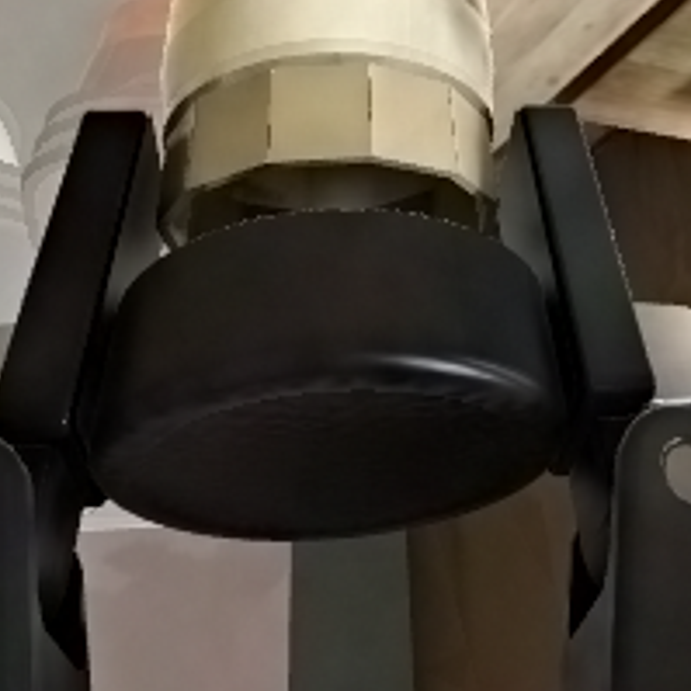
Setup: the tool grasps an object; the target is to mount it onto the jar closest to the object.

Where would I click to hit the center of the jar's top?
(332, 233)

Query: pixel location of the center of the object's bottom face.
(334, 322)

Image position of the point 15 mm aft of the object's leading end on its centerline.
(334, 469)

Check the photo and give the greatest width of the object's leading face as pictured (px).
426 px

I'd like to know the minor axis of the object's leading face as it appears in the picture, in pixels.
198 px

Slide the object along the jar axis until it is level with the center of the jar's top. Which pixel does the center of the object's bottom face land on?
(333, 226)

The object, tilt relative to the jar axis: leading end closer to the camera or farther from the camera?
farther

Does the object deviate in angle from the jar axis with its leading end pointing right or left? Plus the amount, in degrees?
right, 1°

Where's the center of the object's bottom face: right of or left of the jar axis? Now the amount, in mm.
0 mm

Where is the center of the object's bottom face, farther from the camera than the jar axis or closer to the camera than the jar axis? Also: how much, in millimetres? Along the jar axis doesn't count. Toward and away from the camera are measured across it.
closer, 2 mm
